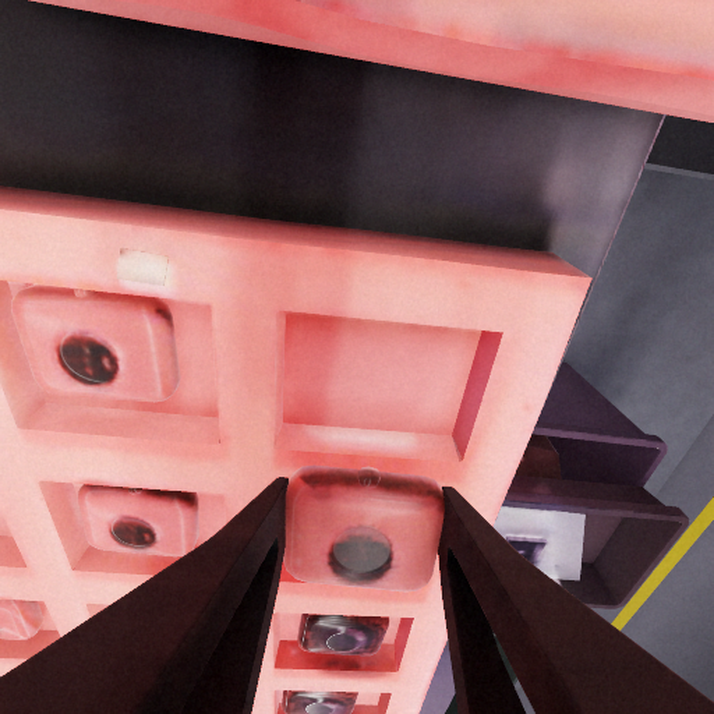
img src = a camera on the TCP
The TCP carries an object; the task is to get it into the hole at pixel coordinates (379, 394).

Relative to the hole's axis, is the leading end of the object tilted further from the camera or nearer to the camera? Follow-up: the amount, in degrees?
8 degrees further
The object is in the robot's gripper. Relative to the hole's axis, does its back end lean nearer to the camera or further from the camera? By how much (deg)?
8 degrees nearer
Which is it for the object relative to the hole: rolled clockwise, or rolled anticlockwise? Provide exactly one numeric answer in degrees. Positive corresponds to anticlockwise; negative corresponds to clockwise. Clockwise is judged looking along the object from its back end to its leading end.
1
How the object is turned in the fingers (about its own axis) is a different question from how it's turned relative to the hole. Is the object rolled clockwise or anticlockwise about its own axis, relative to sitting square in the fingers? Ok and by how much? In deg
3 degrees clockwise
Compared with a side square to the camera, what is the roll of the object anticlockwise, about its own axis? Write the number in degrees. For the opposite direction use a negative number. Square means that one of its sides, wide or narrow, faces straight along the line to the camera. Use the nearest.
-4
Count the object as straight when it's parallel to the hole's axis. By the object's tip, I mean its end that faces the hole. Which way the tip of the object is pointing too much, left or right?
It points too much to the right.
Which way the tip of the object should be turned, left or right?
It should be turned to the left.
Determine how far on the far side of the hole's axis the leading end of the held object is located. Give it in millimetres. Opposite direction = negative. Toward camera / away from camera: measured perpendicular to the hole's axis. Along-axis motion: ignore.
25.6
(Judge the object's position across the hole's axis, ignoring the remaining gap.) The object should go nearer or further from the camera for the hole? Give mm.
Nearer, 25.6 mm.
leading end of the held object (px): [362, 519]
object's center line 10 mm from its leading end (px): [361, 548]
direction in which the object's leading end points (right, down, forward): [0.03, -0.35, 0.94]
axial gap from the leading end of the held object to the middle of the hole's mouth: 22.6 mm
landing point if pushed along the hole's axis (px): [360, 461]
